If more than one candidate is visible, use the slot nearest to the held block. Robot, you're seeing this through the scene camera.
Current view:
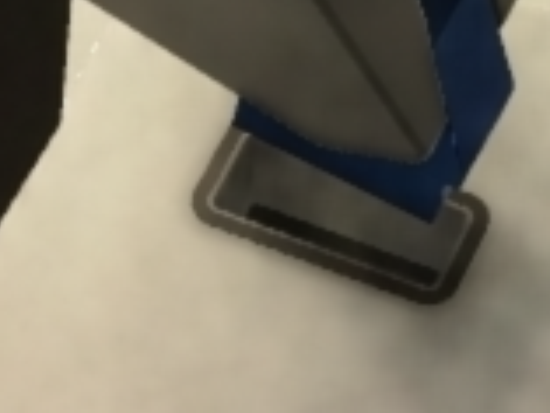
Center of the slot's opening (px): [340, 209]
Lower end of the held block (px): [349, 143]
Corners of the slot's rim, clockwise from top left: [250, 132], [470, 213], [433, 287], [211, 204]
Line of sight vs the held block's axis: 31 degrees
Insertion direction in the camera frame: [-0.05, 0.56, 0.83]
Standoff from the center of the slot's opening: 5.2 mm
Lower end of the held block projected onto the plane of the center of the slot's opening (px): [349, 177]
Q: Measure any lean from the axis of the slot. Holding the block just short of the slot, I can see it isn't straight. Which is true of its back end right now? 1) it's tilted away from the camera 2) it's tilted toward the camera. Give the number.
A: 2
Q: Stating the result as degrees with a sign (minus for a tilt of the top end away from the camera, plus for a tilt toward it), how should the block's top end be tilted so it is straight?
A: -3°
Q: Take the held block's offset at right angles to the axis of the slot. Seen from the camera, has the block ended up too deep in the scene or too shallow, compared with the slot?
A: Too deep
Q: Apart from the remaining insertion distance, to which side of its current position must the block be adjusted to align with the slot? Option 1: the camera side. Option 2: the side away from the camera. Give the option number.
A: 1
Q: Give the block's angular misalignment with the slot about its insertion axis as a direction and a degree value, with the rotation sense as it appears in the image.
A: clockwise 2 deg
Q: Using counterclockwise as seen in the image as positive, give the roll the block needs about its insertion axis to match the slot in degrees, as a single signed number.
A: 2
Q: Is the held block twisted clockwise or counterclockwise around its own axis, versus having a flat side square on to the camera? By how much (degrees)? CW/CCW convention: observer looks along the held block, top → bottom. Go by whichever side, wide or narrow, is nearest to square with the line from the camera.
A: 11 degrees clockwise
